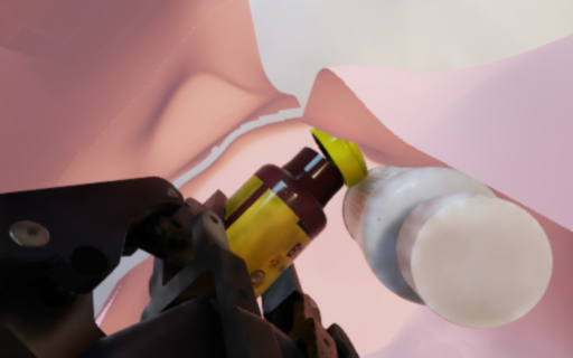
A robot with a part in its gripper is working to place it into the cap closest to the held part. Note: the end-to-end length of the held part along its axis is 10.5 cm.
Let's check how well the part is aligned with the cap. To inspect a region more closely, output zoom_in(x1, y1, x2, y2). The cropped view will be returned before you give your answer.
zoom_in(190, 60, 390, 260)
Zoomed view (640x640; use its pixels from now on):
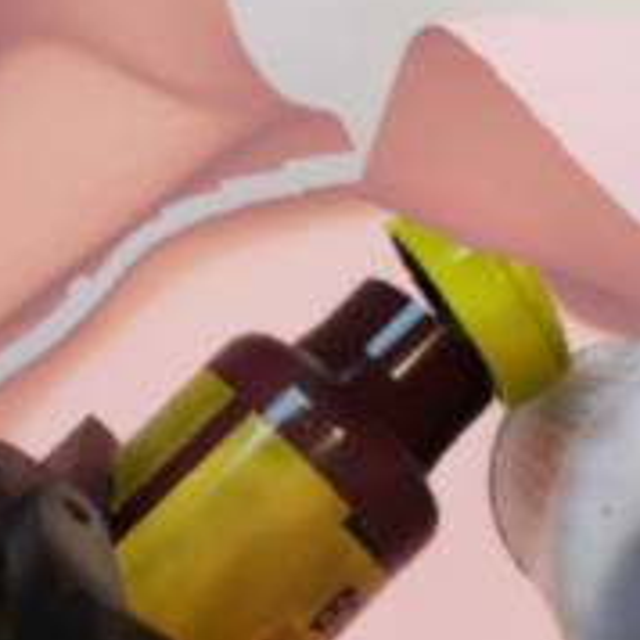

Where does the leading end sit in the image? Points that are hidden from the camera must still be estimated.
(426, 342)

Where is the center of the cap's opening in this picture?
(446, 318)

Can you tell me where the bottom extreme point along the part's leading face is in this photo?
(488, 405)

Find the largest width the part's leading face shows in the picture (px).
178 px

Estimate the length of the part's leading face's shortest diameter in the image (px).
45 px

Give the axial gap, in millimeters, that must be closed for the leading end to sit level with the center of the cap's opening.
5.3 mm

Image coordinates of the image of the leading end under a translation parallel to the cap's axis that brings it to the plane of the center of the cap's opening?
(451, 326)

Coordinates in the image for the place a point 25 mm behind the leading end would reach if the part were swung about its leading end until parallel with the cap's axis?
(308, 419)

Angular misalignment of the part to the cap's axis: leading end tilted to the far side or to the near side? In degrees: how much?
Far side, 13°

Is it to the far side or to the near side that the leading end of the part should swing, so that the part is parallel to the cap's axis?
Near side

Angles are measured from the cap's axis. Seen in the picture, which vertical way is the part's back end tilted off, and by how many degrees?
Down, 12°

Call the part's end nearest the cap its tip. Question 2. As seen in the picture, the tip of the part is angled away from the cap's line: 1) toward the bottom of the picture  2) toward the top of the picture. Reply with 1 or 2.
2

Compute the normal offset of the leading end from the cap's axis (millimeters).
1.7 mm
